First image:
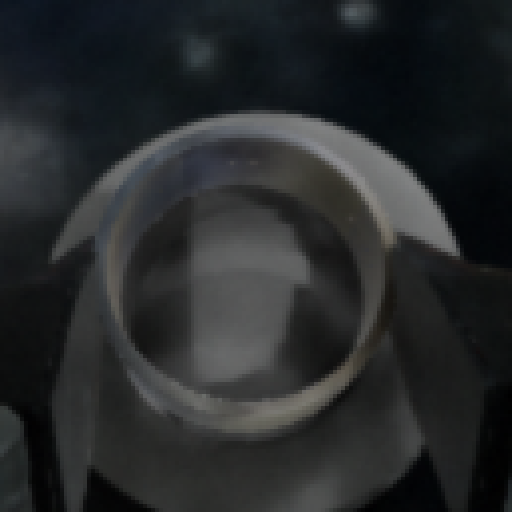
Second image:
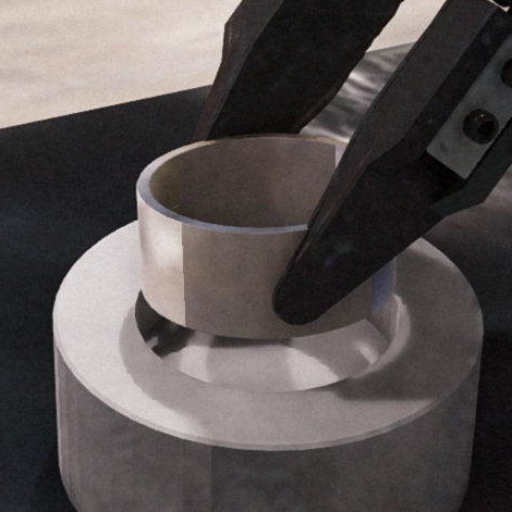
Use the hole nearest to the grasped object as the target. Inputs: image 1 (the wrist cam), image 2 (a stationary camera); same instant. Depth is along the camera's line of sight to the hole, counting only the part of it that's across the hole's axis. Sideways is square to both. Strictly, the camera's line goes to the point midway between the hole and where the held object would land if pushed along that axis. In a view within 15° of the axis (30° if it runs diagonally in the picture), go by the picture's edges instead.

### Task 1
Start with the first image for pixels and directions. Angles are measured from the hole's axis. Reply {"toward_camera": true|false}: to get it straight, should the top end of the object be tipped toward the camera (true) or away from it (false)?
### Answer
{"toward_camera": false}
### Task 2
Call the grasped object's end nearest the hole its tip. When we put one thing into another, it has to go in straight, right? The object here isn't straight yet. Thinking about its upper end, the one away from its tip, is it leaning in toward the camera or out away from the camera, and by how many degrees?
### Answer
In toward the camera, 6 degrees.
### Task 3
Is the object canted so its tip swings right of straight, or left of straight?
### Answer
Left
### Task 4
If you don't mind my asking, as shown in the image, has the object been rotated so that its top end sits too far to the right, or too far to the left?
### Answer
Its top end sits 8° too far to the right.
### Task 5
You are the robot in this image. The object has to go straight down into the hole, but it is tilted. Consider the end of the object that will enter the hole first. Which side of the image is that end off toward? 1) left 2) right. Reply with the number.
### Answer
1
